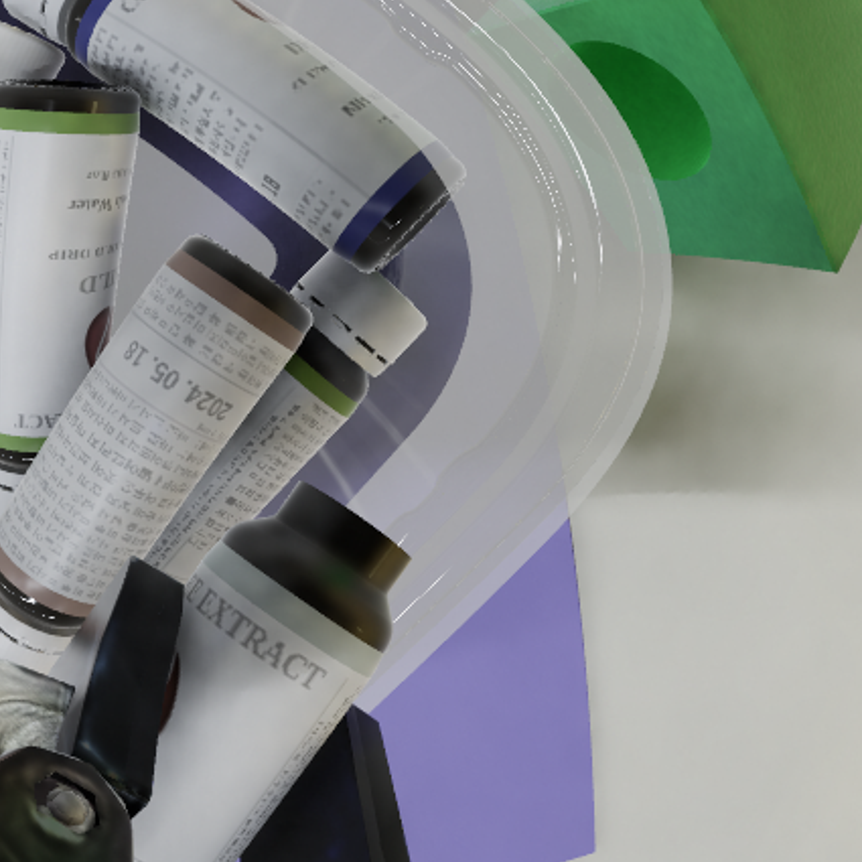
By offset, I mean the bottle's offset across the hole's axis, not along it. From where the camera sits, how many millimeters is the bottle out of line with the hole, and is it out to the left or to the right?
2.3 mm, to the right

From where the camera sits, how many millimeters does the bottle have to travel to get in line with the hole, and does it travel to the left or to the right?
2.3 mm, to the left

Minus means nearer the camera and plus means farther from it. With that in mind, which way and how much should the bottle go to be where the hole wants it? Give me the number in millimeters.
-2.3 mm

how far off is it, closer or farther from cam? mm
farther, 2.3 mm

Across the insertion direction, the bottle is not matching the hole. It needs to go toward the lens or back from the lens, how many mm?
Toward the lens, 2.3 mm.
